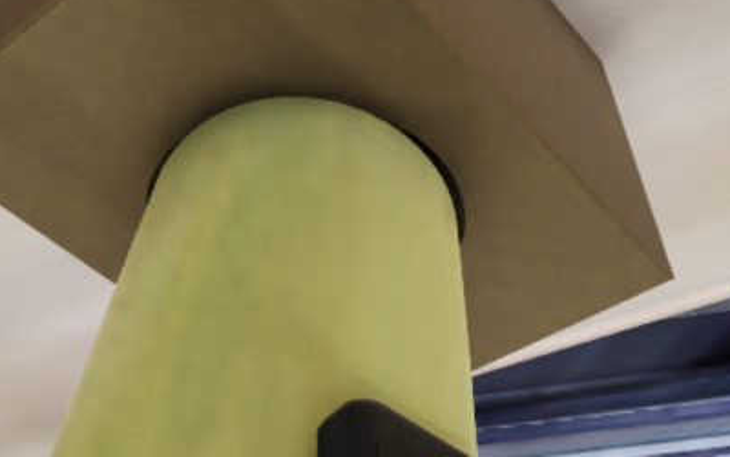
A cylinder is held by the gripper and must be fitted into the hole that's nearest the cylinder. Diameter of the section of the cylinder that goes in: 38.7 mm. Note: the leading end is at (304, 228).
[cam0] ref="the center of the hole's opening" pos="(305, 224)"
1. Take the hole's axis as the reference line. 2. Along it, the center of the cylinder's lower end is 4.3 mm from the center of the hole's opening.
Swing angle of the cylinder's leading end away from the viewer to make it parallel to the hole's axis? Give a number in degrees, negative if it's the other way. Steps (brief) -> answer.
If it were straight, the cylinder would be seen about 47° from end-on
It's seen about 37° from end-on
Its back end leans 47 - 37 = 10° toward the viewer, so its leading end points away from the viewer
Answer: -10

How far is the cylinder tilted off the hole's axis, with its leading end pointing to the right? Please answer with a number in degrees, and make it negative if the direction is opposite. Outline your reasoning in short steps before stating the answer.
Leading end at (304, 228)
30 mm back along its center line: (283, 411)
If it were straight, that would be at (293, 445)
The difference has a component of 12.1 px to the left
At about 10.0 px/mm, that's 12.1 / 10.0 = 1.2 mm
Its back end leans asin(1.2 / 30) = 2° that way, so its leading end points to the right
Answer: 2

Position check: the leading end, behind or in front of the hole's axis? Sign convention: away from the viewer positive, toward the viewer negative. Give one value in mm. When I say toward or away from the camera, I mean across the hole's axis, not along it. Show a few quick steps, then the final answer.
Leading end at (304, 228), hole at (305, 224)
Gap along the axis ≈ 4.3 mm
Pushed straight in, it lands at (305, 204)
Its miss has a component of 19.6 px toward the viewer
Scale that way ≈ 5.41 px/mm
Offset = 19.6 / 5.41 = 3.6 mm
Answer: -3.6

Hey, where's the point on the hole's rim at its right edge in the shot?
(465, 231)

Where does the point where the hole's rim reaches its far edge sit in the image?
(300, 325)

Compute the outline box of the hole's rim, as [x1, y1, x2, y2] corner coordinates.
[145, 100, 465, 323]

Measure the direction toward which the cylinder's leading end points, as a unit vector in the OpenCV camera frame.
[0.05, -0.48, 0.88]
